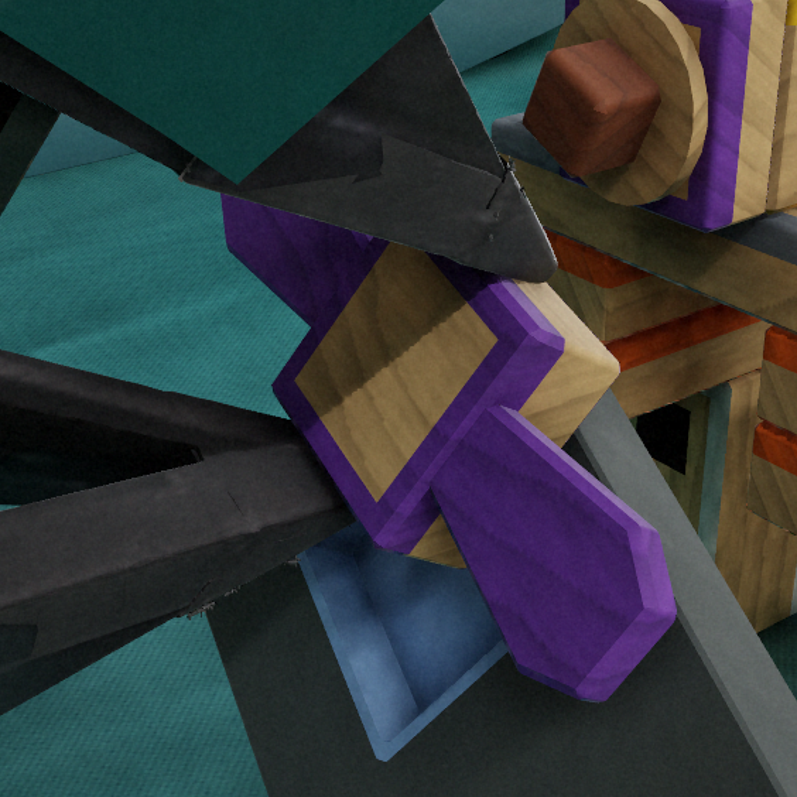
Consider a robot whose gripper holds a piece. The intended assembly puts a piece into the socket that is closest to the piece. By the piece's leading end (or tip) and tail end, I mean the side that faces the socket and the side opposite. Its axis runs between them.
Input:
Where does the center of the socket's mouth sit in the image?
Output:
(422, 555)
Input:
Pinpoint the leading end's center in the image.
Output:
(481, 395)
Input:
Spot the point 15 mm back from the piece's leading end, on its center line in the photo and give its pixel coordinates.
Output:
(394, 363)
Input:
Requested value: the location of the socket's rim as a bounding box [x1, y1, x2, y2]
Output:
[299, 367, 569, 747]
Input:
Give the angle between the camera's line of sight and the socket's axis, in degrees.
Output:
45.7°
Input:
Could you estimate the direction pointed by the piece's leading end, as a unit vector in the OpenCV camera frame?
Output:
[0.69, 0.20, 0.70]
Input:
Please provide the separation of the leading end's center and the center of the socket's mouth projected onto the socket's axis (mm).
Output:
2 mm
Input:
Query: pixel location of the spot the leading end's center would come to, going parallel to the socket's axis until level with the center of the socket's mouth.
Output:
(494, 399)
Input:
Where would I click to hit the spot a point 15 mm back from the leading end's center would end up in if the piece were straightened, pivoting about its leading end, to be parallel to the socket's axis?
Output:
(394, 363)
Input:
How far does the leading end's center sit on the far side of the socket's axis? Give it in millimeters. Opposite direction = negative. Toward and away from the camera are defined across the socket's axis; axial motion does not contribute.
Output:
-4
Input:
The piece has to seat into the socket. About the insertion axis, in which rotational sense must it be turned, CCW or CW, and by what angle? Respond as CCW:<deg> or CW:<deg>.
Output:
CW:9.2
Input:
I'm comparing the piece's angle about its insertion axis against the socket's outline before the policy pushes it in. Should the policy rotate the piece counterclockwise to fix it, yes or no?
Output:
No.
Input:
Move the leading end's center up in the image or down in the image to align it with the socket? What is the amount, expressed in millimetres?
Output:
down, 21 mm
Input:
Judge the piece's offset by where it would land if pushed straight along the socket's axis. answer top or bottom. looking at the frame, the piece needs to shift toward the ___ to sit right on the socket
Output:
bottom
